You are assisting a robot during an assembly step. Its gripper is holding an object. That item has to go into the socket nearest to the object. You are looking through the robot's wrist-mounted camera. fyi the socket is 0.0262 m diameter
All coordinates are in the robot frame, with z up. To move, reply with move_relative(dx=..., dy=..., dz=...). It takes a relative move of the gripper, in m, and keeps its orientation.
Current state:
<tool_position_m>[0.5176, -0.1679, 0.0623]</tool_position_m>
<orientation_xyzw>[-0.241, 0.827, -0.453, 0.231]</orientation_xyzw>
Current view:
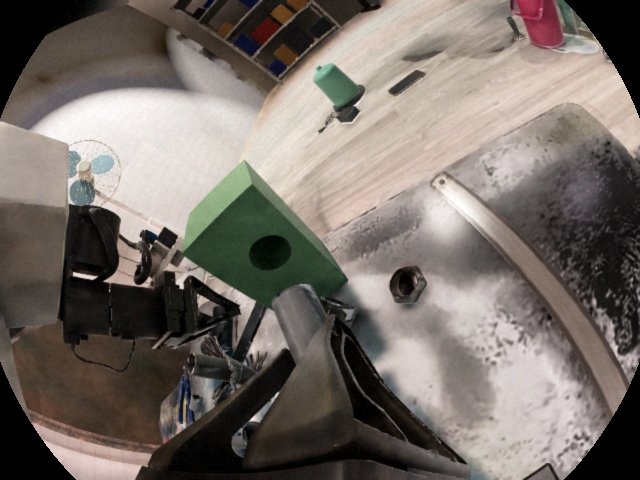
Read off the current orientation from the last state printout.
[-0.241, 0.827, -0.453, 0.231]
